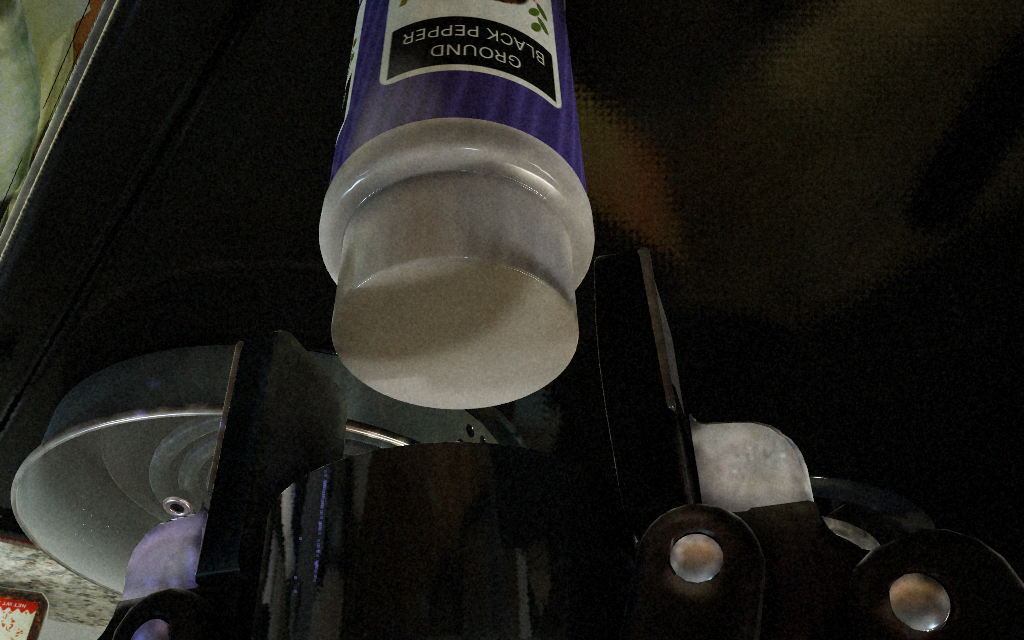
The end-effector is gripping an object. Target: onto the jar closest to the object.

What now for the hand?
Move the object 7 mm away from the camera. Then guide it straight on.
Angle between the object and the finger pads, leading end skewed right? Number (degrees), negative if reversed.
-1.0
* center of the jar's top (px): [455, 342]
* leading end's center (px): [452, 532]
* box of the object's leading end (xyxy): [267, 441, 631, 598]
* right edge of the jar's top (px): [578, 345]
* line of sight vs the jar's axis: 52.2°
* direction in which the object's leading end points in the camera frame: [-0.04, -0.78, 0.62]
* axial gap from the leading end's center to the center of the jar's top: 35 mm
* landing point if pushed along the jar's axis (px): [456, 315]
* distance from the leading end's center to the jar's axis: 7 mm
